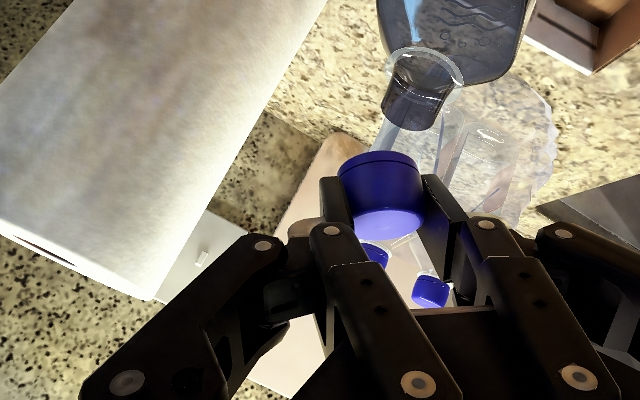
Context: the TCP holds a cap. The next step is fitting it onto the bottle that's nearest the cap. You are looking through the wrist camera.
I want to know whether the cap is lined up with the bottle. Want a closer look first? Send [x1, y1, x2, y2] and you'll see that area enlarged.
[250, 0, 500, 250]
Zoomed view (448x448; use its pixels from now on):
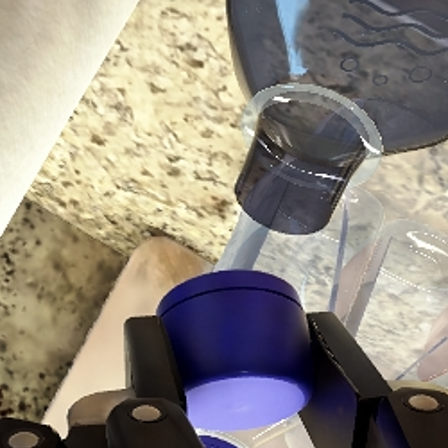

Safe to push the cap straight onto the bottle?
No. Tilt the cap's back end 26° left and 7° away from the camera, pivoting on its leading end. Move the cap 1.7 mm right and 5.7 mm away from the camera. Then slide it straight on.
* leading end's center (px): [227, 307]
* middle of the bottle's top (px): [282, 203]
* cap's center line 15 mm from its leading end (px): [234, 373]
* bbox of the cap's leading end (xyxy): [154, 267, 300, 341]
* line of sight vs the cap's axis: 60°
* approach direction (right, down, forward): [0.41, -0.84, 0.36]
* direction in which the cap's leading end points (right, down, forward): [-0.04, -0.89, 0.46]
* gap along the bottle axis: 32.0 mm
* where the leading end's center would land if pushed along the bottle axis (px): [280, 185]
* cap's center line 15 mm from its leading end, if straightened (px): [199, 370]
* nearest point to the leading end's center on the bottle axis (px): [229, 322]
